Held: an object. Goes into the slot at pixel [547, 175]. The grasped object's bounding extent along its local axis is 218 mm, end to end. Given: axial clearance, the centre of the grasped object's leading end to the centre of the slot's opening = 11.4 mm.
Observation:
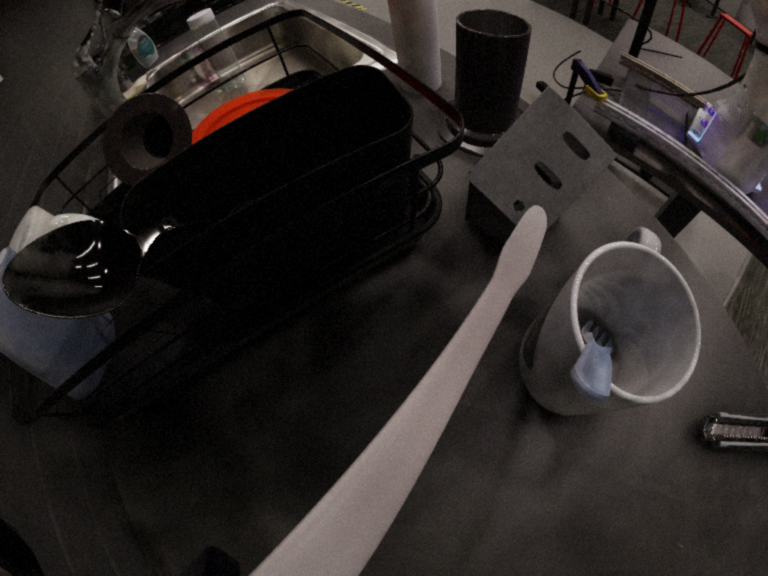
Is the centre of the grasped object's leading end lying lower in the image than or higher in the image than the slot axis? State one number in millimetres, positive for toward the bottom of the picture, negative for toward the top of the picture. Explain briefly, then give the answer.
Leading end at (541, 209), slot at (547, 175)
Gap along the axis ≈ 11.4 mm
Pushed straight in, it lands at (538, 206)
Its miss has a component of 31.9 px toward the bottom of the picture
Scale that way ≈ 1.74 px/mm
Offset = 31.9 / 1.74 = 18.3 mm
=> 18.3
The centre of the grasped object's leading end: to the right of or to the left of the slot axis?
left
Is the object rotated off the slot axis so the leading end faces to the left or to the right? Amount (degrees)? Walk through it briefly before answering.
Leading end at (541, 209)
50 mm back along its center line: (523, 248)
If it were straight, that would be at (559, 225)
The difference has a component of 31.9 px to the left
At about 2.36 px/mm, that's 31.9 / 2.36 = 13.5 mm
Its back end leans asin(13.5 / 50) = 16° that way, so its leading end points to the right
=> right, 16°
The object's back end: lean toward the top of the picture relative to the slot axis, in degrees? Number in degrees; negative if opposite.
-14
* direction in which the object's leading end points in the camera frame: [0.54, -0.51, 0.67]
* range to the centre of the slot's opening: 20.1 cm
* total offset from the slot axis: 18.7 mm
